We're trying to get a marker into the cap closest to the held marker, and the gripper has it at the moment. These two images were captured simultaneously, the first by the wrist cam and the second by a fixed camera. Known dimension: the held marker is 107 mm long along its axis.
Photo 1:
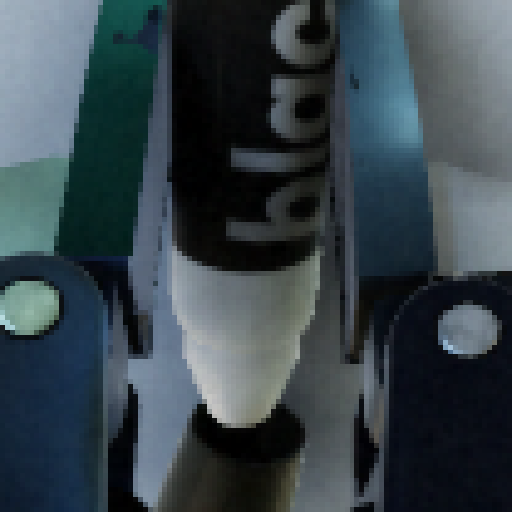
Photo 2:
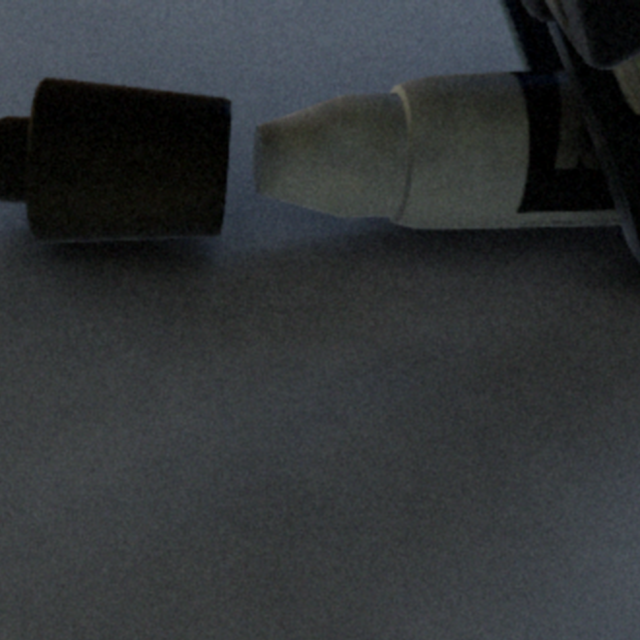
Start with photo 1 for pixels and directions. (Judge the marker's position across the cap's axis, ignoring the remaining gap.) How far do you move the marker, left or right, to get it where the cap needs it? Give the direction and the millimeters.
2 mm right

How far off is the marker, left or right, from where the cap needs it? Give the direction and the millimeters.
2 mm left

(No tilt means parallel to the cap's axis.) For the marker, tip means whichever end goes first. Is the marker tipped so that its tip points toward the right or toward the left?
Its tip points toward the right.

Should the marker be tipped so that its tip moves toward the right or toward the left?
Its tip should move toward the left.

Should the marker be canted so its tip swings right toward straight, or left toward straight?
Left
